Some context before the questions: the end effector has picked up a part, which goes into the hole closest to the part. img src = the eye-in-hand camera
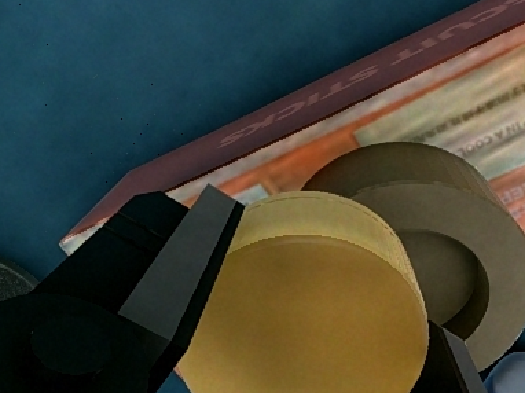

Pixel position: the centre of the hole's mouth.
(406,301)
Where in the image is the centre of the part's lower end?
(306,290)
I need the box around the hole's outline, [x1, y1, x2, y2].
[322, 229, 489, 363]
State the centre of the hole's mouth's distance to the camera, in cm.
12.2 cm
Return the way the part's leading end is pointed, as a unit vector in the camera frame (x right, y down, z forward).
[-0.06, -0.32, 0.95]
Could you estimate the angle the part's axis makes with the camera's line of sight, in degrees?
32
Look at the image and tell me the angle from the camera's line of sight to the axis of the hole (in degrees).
40
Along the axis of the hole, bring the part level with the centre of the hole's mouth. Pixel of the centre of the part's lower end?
(311,229)
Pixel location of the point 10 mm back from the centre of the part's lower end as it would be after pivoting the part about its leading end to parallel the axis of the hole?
(303,327)
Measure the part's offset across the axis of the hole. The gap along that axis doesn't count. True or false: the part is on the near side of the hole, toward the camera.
True
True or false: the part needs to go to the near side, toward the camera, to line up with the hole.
False
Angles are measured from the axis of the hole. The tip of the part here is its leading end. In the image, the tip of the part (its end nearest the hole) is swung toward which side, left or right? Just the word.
left
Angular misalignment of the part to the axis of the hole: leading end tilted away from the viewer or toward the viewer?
Away
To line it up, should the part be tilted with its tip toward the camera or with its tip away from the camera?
Tilt it 6° with its tip toward the camera.
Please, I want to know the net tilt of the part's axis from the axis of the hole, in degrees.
6
